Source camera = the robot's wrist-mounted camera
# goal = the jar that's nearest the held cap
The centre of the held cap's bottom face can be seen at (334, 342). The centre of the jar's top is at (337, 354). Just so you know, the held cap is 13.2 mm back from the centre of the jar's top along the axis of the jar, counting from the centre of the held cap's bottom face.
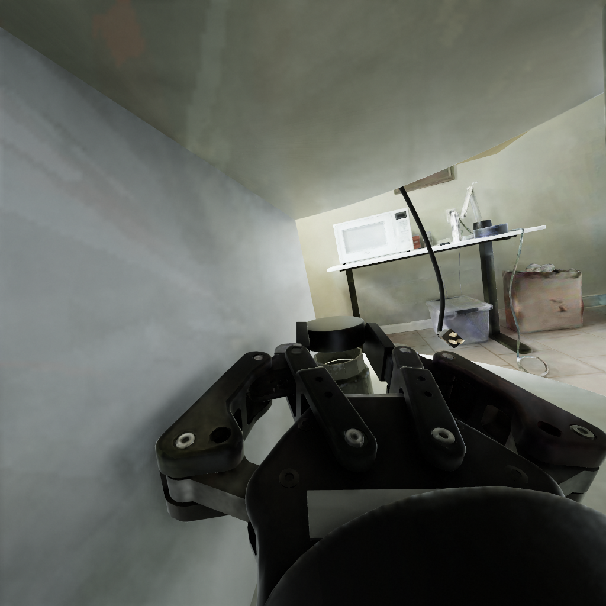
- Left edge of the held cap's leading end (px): (303, 345)
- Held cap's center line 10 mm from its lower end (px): (332, 328)
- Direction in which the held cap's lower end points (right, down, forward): [0.13, 0.98, 0.14]
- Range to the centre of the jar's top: 19.3 cm
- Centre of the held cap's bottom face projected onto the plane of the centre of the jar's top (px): (337, 359)
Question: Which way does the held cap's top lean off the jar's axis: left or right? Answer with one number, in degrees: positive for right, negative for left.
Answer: 4
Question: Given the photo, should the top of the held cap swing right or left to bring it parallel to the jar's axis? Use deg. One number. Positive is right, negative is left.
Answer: -4
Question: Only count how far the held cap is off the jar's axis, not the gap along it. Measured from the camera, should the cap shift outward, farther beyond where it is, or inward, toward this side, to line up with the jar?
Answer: Outward
